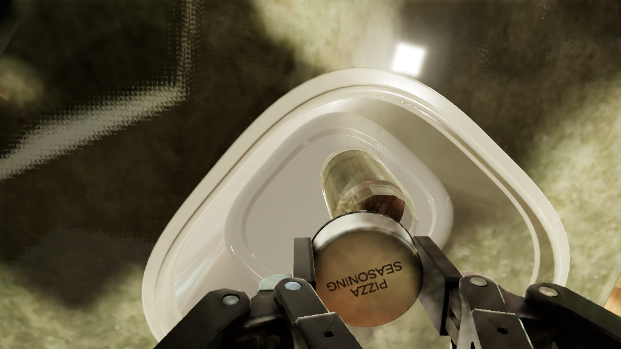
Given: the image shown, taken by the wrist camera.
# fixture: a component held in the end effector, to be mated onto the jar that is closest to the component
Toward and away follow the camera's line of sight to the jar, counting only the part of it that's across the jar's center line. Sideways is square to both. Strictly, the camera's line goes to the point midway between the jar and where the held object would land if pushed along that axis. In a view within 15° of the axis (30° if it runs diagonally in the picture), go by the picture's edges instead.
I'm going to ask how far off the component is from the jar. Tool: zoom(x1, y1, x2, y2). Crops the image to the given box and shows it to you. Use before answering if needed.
zoom(240, 99, 490, 349)
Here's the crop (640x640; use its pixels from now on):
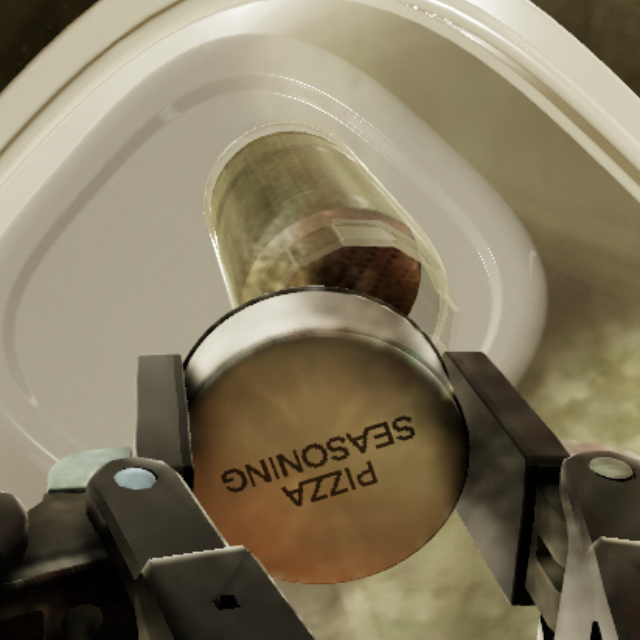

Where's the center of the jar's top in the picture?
[359, 334]

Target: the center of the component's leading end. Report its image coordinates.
[311, 413]

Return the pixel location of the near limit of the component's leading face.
[254, 296]

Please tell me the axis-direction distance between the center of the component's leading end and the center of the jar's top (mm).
22.5 mm

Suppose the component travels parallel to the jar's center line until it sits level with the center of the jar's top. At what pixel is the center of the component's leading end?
[287, 351]

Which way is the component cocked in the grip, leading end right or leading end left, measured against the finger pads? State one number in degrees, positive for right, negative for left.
4

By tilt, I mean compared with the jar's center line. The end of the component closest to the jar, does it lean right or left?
It leans right.

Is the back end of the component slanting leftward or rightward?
It slants leftward.

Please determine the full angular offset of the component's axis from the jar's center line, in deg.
5°
